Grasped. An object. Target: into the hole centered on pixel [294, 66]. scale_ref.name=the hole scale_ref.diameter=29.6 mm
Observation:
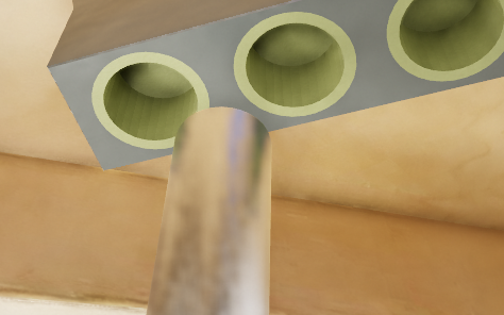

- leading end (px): (223, 139)
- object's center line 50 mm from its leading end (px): (209, 300)
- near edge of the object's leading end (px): (221, 103)
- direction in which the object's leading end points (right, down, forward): [0.05, -0.66, 0.75]
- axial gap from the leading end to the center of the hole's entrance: 30.7 mm
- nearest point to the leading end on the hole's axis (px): (299, 127)
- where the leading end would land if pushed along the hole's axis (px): (227, 78)
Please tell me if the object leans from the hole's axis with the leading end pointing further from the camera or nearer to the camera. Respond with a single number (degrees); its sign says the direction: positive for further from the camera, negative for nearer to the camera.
-6
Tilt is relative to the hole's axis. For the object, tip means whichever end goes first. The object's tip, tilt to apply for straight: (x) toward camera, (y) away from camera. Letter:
y
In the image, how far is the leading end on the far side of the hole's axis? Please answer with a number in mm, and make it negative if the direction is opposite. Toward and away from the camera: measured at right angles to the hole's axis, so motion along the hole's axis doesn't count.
3.8
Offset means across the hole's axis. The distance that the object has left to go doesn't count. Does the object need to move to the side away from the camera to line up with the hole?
No
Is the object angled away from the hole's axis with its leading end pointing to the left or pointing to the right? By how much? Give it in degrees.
right, 2°
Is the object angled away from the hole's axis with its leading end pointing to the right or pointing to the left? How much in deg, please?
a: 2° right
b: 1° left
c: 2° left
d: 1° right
a
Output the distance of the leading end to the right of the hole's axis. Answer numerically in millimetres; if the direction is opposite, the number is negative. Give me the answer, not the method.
-20.4
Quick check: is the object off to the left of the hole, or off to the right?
It's off to the left.
